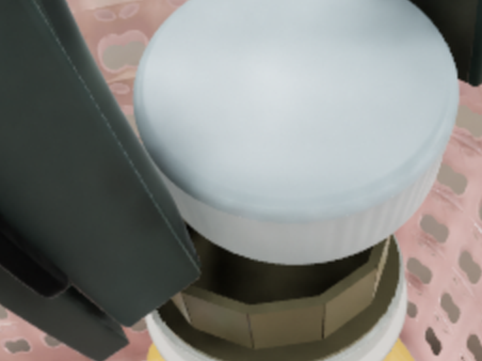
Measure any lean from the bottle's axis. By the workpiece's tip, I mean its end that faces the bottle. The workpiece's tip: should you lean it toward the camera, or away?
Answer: toward
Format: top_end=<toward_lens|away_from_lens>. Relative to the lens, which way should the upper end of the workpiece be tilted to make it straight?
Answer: top_end=away_from_lens
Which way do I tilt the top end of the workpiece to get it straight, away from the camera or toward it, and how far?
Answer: Away from the camera, 23 degrees
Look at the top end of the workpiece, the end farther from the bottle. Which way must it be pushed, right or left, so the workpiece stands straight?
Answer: Right
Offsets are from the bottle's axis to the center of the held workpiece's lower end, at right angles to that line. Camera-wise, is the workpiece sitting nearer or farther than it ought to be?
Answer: farther
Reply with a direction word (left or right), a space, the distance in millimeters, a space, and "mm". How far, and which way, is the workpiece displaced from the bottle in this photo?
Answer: right 4 mm
